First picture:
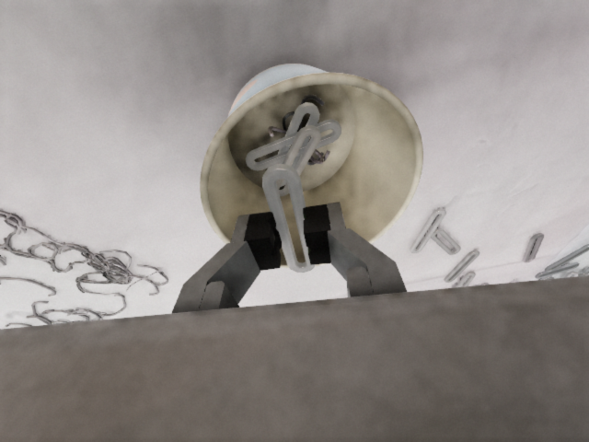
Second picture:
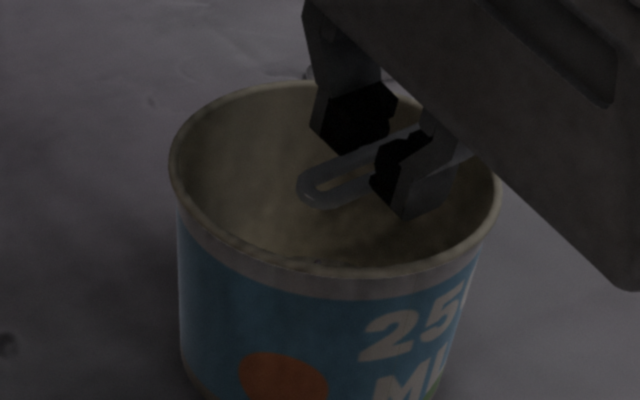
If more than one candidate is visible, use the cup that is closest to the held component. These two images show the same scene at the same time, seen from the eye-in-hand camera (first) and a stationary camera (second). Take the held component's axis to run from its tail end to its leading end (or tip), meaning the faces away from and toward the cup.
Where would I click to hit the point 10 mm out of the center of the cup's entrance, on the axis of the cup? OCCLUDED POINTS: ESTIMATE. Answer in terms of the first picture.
(322, 214)

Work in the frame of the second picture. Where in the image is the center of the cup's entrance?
(336, 167)

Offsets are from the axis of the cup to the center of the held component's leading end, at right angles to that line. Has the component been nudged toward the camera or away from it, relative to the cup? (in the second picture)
Toward it

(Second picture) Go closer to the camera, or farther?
Farther.

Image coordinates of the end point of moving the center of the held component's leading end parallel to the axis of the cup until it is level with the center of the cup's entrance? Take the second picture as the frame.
(380, 183)

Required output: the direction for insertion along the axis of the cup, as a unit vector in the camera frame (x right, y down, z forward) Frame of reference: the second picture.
[-0.11, 0.81, 0.58]

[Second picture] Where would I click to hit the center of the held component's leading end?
(382, 166)

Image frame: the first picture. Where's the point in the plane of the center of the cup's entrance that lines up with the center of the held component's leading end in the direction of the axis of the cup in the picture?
(290, 216)

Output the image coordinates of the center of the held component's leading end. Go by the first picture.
(293, 224)

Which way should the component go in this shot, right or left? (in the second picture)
It should go left.

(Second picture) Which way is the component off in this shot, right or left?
It's off to the right.

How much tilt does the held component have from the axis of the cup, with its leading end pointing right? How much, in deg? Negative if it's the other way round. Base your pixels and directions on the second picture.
-5

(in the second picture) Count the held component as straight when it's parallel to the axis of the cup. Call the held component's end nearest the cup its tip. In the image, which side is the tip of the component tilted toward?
Left

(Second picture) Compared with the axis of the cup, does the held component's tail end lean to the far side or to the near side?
Near side

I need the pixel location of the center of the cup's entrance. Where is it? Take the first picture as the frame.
(316, 200)

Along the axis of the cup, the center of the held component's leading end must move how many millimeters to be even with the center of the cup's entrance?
5.9 mm

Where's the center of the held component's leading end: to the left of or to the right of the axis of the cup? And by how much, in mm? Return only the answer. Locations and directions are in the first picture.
Left, 12.9 mm
